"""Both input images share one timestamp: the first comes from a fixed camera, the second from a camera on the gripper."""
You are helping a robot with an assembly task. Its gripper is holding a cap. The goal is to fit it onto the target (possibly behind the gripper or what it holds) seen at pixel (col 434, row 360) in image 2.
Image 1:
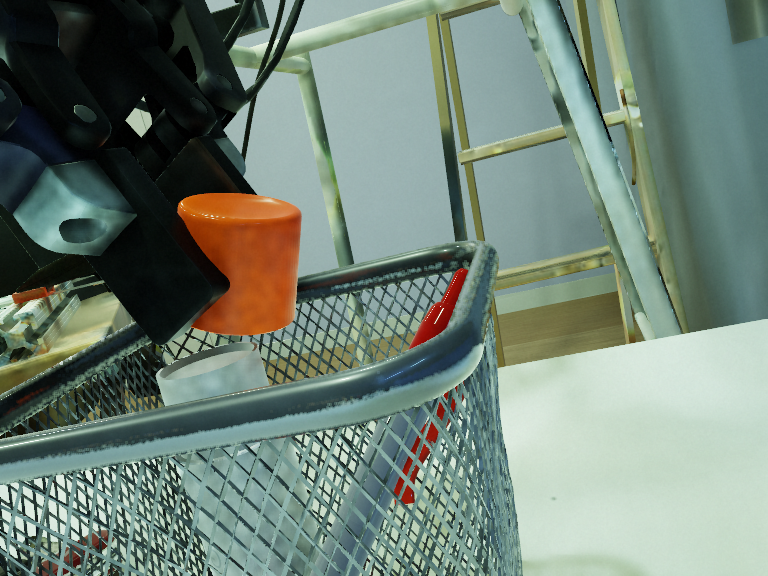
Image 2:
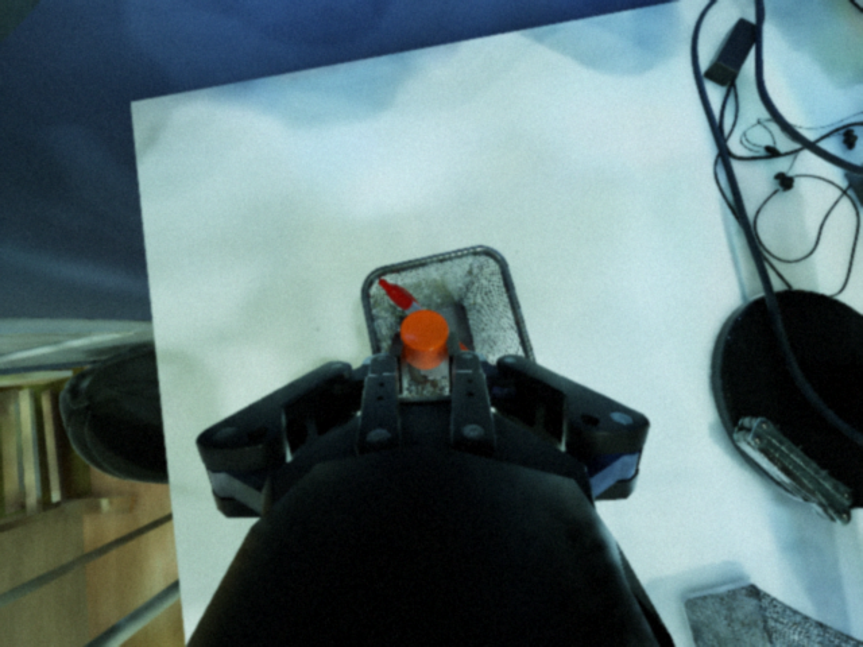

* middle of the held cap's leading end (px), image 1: (235, 312)
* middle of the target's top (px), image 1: (207, 359)
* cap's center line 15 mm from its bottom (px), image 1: (238, 250)
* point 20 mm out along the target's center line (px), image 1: (181, 275)
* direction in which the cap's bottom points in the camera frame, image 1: [-0.11, 0.94, 0.32]
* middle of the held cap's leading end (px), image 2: (425, 349)
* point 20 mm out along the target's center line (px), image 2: (435, 359)
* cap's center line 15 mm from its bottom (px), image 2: (424, 337)
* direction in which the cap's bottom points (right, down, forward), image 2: [0.01, 0.52, 0.85]
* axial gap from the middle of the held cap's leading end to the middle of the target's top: 8.4 mm
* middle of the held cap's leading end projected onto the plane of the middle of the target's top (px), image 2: (425, 350)
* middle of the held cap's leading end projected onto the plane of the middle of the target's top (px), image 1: (245, 347)

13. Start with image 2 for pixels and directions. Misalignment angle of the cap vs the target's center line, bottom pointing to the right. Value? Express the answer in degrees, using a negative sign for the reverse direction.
2

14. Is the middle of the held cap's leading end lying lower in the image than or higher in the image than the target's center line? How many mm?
6.8 mm higher

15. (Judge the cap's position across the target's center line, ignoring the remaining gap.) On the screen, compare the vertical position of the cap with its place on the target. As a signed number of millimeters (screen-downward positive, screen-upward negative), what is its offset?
-6.8 mm

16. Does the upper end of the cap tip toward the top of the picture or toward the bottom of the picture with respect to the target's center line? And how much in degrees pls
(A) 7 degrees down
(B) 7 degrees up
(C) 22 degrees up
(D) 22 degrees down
C

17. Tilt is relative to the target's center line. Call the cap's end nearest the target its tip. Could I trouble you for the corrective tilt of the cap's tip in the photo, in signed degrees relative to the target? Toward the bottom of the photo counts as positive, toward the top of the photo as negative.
-22°
